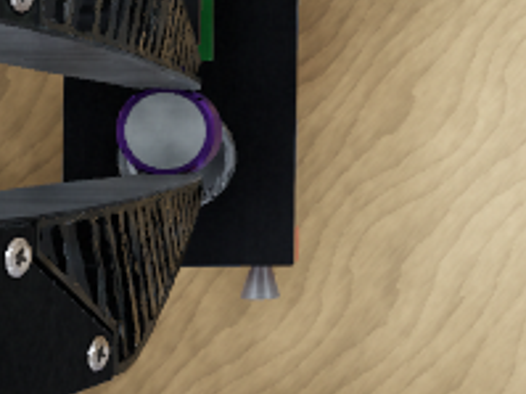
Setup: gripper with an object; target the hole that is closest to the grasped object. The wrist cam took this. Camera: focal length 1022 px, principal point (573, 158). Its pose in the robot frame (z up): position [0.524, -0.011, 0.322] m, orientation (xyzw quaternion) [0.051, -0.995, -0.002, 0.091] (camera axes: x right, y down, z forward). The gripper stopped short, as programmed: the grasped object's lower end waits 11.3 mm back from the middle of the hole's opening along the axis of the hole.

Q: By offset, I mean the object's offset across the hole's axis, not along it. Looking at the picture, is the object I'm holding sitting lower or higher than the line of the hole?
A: higher
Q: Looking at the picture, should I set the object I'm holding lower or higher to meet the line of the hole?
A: lower
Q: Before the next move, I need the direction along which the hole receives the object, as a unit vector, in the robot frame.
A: [0.00, 0.00, -1.00]
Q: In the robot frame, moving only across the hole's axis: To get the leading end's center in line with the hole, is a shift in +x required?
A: yes
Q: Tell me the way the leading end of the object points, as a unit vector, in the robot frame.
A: [0.00, 0.00, -1.00]
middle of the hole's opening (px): (175, 156)
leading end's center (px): (175, 131)
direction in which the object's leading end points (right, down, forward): [-0.18, -0.01, 0.98]
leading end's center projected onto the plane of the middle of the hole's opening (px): (186, 132)
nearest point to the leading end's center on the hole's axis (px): (163, 157)
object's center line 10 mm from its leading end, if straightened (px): (165, 130)
